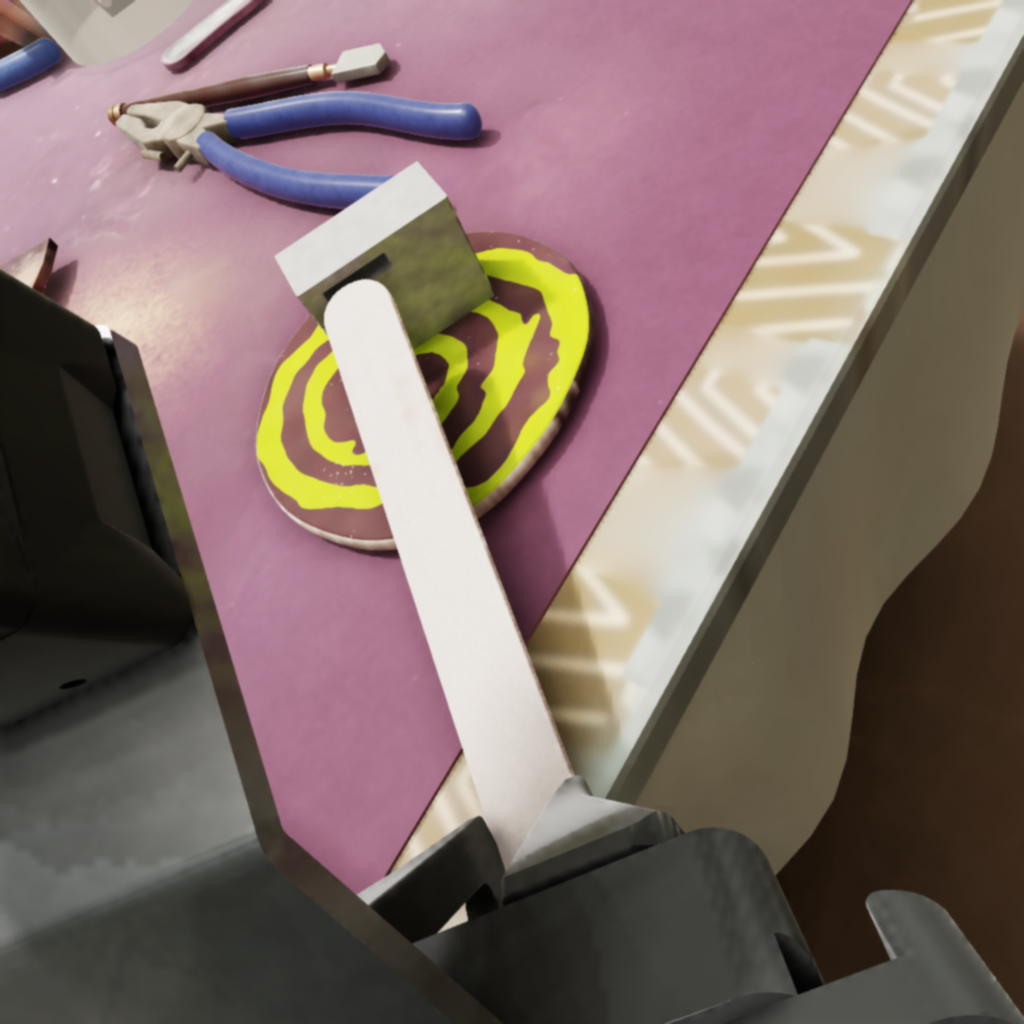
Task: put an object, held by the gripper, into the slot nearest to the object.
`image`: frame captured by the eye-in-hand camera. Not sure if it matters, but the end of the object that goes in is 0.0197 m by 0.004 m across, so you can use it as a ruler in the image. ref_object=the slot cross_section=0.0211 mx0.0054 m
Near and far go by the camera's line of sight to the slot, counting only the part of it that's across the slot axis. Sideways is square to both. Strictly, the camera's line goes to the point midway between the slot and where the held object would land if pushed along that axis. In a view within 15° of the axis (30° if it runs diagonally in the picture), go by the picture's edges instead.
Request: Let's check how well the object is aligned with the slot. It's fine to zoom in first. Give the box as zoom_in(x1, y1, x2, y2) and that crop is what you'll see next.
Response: zoom_in(280, 190, 550, 460)
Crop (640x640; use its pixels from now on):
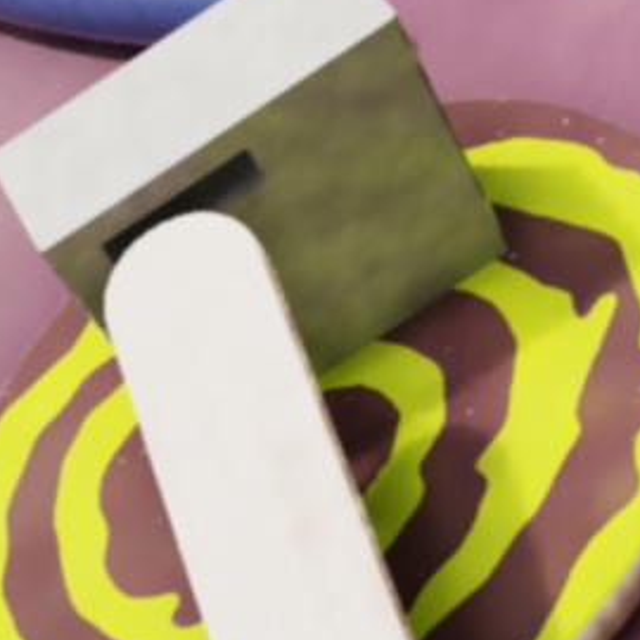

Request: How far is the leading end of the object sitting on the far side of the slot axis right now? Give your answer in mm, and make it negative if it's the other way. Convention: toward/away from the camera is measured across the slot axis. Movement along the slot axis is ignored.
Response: -2.1

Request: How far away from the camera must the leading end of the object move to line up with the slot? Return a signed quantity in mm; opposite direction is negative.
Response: 2.1

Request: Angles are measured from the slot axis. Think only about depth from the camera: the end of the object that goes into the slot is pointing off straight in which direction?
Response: Toward the camera

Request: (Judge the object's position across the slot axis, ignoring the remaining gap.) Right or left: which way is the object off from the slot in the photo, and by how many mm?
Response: Left, 2.8 mm

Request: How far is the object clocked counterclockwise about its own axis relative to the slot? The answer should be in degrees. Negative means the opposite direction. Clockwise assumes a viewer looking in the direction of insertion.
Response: 2

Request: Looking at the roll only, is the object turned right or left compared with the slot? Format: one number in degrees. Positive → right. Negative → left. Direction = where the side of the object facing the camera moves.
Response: -2

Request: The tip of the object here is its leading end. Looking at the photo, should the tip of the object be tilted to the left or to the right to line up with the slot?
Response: To the left.

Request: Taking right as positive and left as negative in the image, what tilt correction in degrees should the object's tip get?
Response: -10°

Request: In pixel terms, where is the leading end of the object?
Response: (167, 232)

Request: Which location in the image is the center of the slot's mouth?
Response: (184, 213)

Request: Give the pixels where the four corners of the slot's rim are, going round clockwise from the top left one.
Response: (96, 247), (248, 146), (269, 180), (120, 279)

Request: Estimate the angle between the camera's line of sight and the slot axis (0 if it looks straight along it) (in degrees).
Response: 36

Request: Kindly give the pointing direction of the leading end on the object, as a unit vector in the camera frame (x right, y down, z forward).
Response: [-0.34, -0.84, 0.42]

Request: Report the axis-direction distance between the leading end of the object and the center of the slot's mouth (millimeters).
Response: 4.2

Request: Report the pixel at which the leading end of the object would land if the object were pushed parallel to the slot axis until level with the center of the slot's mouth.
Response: (155, 213)
